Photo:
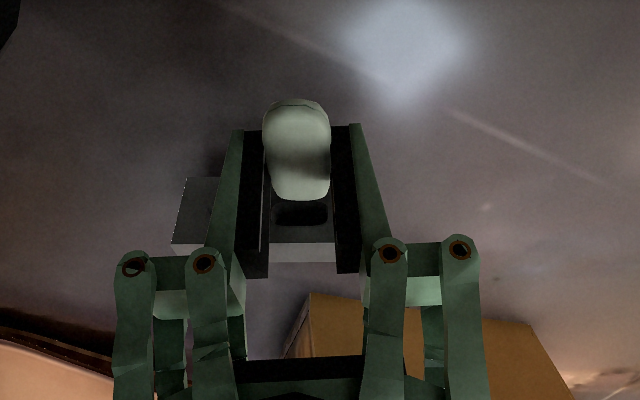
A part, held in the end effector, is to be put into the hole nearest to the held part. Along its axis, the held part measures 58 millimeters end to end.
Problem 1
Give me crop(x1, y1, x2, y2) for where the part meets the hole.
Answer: crop(220, 40, 420, 240)
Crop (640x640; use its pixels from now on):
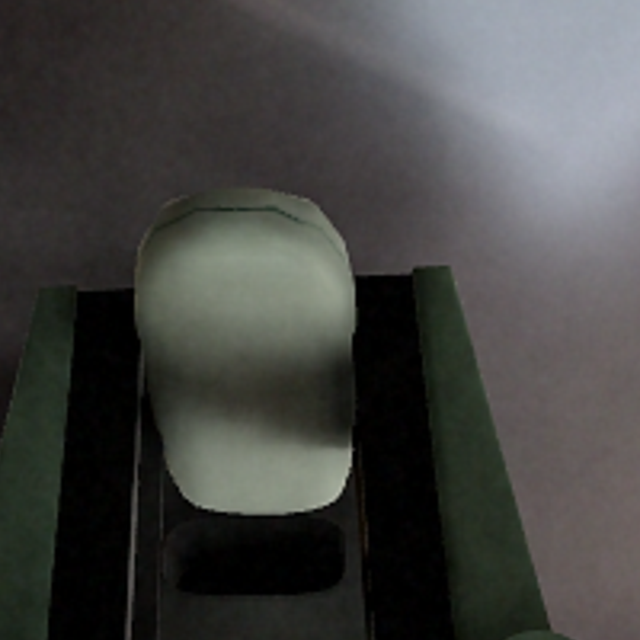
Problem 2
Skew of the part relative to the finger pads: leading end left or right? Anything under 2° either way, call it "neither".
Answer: neither
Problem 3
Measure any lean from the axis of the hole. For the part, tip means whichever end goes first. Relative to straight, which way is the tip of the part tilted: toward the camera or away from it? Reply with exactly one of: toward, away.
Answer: away
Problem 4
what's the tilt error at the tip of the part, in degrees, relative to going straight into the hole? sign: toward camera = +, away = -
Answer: -4°
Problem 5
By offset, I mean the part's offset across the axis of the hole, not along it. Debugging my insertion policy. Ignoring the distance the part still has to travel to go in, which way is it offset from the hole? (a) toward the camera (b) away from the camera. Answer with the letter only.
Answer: b
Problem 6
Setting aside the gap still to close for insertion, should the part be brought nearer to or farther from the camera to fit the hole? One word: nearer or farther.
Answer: nearer
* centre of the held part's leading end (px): x=265, y=502
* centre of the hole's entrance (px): x=254, y=554
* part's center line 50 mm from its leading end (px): x=240, y=262
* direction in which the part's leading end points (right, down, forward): [0.01, 0.51, 0.86]
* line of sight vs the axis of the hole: 33°
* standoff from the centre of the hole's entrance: 7 mm
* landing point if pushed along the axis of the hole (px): x=268, y=528
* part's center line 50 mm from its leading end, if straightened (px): x=235, y=238
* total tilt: 4°
